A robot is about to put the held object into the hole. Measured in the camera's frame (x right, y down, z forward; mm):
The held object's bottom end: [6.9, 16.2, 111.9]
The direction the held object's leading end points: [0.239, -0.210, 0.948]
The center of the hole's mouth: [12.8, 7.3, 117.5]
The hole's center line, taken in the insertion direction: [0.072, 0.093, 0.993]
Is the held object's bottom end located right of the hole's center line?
no
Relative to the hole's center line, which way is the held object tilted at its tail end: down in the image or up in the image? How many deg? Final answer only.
down, 17 degrees
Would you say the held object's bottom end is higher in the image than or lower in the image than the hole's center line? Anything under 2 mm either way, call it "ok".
lower
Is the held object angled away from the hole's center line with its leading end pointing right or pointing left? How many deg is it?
right, 10 degrees
